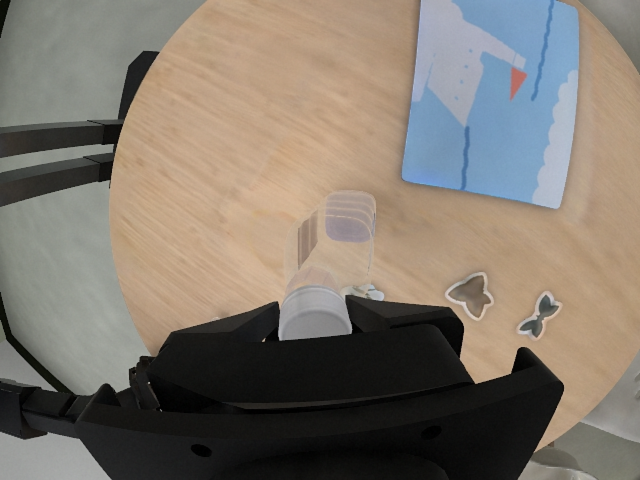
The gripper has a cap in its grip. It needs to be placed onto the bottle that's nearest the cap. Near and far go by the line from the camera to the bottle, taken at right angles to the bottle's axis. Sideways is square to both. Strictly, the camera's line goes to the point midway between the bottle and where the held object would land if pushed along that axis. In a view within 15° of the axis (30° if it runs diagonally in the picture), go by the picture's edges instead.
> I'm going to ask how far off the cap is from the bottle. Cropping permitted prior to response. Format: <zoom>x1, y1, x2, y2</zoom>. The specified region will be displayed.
<zoom>220, 240, 340, 360</zoom>
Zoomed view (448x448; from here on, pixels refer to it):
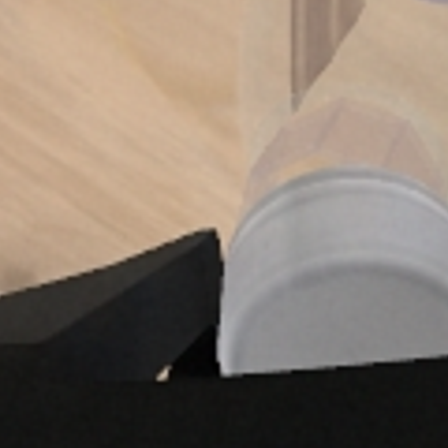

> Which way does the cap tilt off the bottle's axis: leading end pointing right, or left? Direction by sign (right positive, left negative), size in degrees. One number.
-16

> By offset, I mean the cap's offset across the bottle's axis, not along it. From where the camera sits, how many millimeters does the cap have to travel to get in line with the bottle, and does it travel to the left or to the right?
4.1 mm, to the left

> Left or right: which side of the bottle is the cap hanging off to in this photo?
right

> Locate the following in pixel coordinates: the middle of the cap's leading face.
(348, 261)

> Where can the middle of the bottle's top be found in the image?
(327, 235)

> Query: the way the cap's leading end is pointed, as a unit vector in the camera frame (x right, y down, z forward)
[-0.07, -0.39, 0.92]

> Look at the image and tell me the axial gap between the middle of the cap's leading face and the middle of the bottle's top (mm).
6.0 mm

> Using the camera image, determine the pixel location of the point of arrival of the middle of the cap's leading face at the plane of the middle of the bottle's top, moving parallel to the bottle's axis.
(358, 239)

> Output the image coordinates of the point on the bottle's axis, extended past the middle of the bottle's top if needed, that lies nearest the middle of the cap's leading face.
(316, 256)
